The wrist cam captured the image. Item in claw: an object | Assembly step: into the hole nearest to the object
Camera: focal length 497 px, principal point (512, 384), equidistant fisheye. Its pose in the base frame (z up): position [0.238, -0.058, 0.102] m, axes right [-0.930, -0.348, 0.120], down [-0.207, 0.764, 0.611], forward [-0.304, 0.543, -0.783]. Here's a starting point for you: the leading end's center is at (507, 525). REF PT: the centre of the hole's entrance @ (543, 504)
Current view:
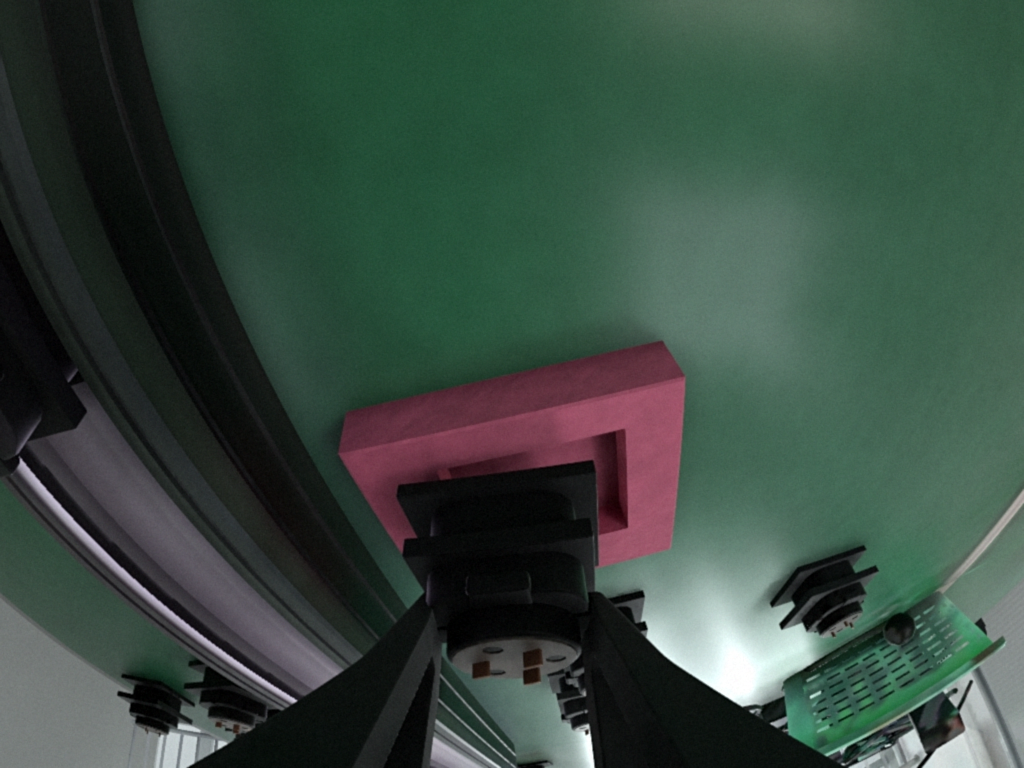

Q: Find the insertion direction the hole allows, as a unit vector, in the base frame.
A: [0.00, 0.00, -1.00]
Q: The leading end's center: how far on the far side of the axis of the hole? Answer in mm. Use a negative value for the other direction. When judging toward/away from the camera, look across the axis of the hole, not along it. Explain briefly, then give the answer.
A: Leading end at (507, 525), hole at (543, 504)
Gap along the axis ≈ 8.0 mm
Pushed straight in, it lands at (504, 500)
Its miss has a component of 10.5 px nearer to the camera
Scale that way ≈ 2.32 px/mm
Offset = 10.5 / 2.32 = 4.5 mm
Answer: -4.5
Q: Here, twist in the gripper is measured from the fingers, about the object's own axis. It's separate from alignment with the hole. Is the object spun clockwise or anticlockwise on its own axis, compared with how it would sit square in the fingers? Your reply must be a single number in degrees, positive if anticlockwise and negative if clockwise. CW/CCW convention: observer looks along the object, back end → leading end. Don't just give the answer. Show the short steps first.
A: Across its leading end, its midline runs from (422, 534) to (596, 513)
Square in the fingers, that would run from (419, 526) to (595, 521)
So it's rolled about 9° anticlockwise
Answer: 9
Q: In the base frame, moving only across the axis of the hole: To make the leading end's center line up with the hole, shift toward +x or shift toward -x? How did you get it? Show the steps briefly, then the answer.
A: Move to the right ≈ 10.0 mm, along [-0.89, -0.46, 0.00]
Move further from the camera ≈ 4.5 mm, along [-0.46, 0.89, 0.00]
x: 10.0 × -0.89 + 4.5 × -0.46 = -11.0 mm
Answer: -x
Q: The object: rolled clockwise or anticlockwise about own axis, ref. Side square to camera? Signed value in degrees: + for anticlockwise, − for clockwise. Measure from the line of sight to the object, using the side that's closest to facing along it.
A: 7
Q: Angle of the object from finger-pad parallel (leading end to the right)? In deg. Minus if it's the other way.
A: -3
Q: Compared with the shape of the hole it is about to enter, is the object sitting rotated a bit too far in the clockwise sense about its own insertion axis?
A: Yes
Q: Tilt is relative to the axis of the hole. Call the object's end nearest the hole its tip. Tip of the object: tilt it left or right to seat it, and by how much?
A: Left by 4°
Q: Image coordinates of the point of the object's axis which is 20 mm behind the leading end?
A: (511, 596)
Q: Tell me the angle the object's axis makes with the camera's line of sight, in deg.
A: 55 degrees
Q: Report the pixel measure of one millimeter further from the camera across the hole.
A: 2.3
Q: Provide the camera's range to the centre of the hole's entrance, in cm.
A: 13.3 cm
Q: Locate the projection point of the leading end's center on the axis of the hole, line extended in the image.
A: (548, 528)
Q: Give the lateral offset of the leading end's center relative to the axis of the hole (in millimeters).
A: 11.0 mm
